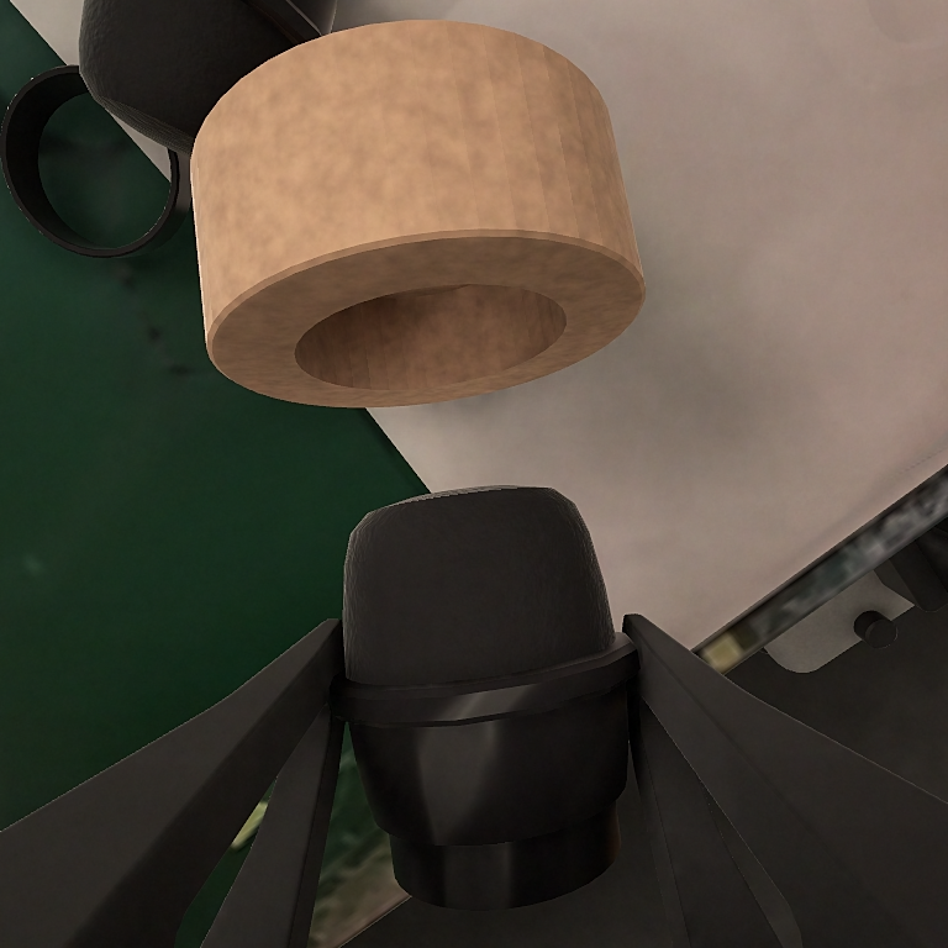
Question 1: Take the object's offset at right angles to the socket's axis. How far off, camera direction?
4.1 mm too close to the camera.
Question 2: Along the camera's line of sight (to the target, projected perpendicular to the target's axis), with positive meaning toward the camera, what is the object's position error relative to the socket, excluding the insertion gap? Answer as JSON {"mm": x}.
{"mm": 4.1}
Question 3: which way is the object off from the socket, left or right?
right
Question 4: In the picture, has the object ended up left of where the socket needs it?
No
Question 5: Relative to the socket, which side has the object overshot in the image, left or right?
Right
